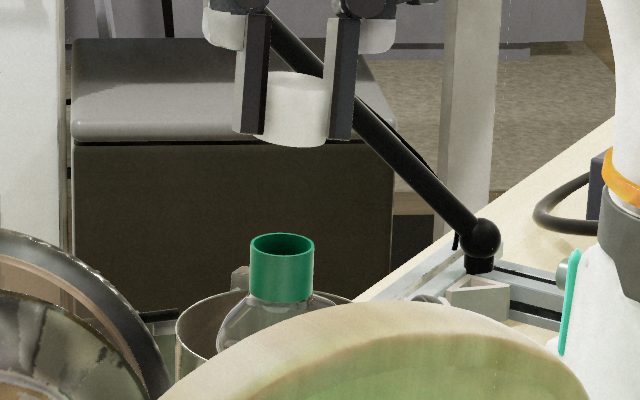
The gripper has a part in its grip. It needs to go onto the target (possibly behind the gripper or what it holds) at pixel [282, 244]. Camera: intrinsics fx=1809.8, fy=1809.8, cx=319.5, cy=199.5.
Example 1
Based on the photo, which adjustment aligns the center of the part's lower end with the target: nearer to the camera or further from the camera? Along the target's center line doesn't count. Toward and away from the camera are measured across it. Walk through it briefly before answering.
Bottom at (288, 136), target at (282, 244)
Gap along the axis ≈ 34.8 mm
Pushed straight on, it lands at (285, 240)
Its miss has a component of 3.5 px further from the camera
Scale that way ≈ 1.17 px/mm
Offset = 3.5 / 1.17 = 3.0 mm
Answer: Nearer
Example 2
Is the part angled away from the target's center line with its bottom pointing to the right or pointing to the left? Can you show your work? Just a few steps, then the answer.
Bottom at (288, 136)
10 mm back along its center line: (292, 105)
If it were straight, that would be at (289, 105)
The difference has a component of 3.4 px to the right
At about 3.24 px/mm, that's 3.4 / 3.24 = 1.0 mm
Its rear end leans asin(1.0 / 10) = 6° that way, so its bottom points to the left
Answer: Left
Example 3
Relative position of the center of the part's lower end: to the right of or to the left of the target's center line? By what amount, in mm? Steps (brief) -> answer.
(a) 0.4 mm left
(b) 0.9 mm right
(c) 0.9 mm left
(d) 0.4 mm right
Bottom at (288, 136), target at (282, 244)
Gap along the axis ≈ 34.8 mm
Pushed straight on, it lands at (285, 240)
Its miss has a component of 2.8 px to the right
Scale that way ≈ 3.16 px/mm
Offset = 2.8 / 3.16 = 0.9 mm
Answer: b
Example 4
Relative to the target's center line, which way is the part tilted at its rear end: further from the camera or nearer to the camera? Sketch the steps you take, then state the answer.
Bottom at (288, 136)
10 mm back along its center line: (292, 105)
If it were straight, that would be at (289, 105)
The difference has a component of 0.6 px further from the camera
At about 0.97 px/mm, that's 0.6 / 0.97 = 0.6 mm
Its rear end leans asin(0.6 / 10) = 3° that way, so its bottom points nearer to the camera
Answer: Further
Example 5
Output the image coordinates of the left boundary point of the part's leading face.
(250, 131)
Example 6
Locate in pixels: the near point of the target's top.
(282, 256)
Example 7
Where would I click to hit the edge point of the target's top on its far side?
(282, 232)
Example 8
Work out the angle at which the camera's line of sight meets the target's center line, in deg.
68 degrees
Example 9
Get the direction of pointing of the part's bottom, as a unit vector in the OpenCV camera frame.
[-0.14, 0.95, 0.28]
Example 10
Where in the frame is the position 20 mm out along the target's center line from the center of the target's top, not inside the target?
(284, 184)
